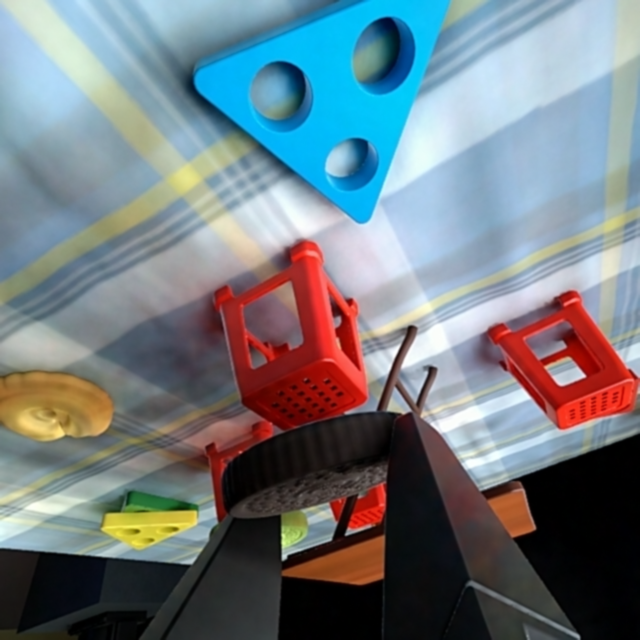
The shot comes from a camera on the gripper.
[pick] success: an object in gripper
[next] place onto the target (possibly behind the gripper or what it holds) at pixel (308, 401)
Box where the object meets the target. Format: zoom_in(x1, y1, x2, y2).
zoom_in(120, 250, 420, 550)
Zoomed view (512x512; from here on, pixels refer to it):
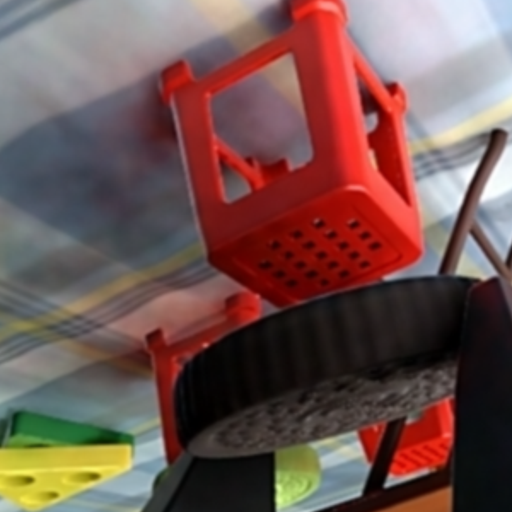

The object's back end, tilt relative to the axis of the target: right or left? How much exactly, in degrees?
3° right

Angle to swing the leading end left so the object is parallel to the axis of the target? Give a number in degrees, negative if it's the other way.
-3
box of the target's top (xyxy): [193, 178, 433, 320]
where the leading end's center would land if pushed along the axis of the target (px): [321, 237]

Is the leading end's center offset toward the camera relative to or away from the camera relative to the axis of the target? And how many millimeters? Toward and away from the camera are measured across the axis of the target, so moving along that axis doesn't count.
6.0 mm toward

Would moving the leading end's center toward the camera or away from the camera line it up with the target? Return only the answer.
away
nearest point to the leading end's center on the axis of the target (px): [340, 360]
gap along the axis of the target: 17.0 mm
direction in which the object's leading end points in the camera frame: [-0.25, -0.80, 0.54]
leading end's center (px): [342, 342]

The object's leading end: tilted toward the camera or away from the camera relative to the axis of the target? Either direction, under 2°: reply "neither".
toward
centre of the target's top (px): [321, 258]
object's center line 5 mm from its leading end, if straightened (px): [349, 378]
